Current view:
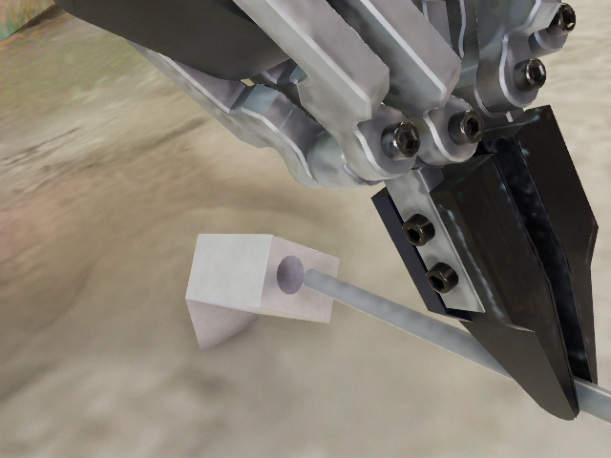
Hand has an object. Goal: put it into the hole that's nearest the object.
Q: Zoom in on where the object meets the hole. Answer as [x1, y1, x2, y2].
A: [250, 210, 390, 350]
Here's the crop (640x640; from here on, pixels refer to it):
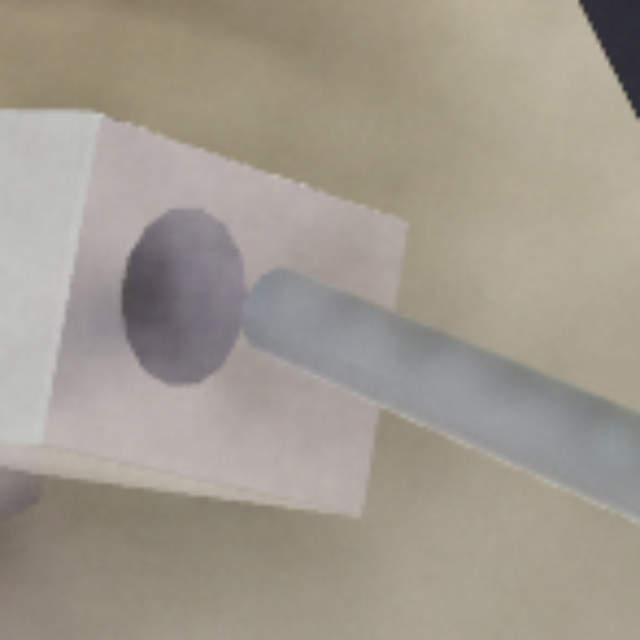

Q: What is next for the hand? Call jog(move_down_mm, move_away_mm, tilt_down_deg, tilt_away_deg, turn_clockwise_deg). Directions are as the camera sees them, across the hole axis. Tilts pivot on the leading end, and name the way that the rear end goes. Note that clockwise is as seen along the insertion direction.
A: jog(-0.2, -5.2, -13, 6, 0)

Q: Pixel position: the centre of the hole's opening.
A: (185, 296)

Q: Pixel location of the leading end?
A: (264, 305)

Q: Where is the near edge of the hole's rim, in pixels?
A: (121, 292)

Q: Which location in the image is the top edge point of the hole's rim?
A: (191, 205)

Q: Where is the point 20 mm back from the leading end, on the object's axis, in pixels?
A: (474, 395)

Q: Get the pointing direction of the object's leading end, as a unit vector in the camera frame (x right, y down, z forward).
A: [-0.64, -0.22, 0.74]

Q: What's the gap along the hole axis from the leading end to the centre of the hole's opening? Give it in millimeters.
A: 2.3 mm

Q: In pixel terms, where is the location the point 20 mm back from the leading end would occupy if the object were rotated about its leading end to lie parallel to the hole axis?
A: (506, 322)

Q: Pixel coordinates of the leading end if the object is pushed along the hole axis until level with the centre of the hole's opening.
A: (238, 303)

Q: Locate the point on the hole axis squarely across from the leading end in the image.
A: (211, 298)
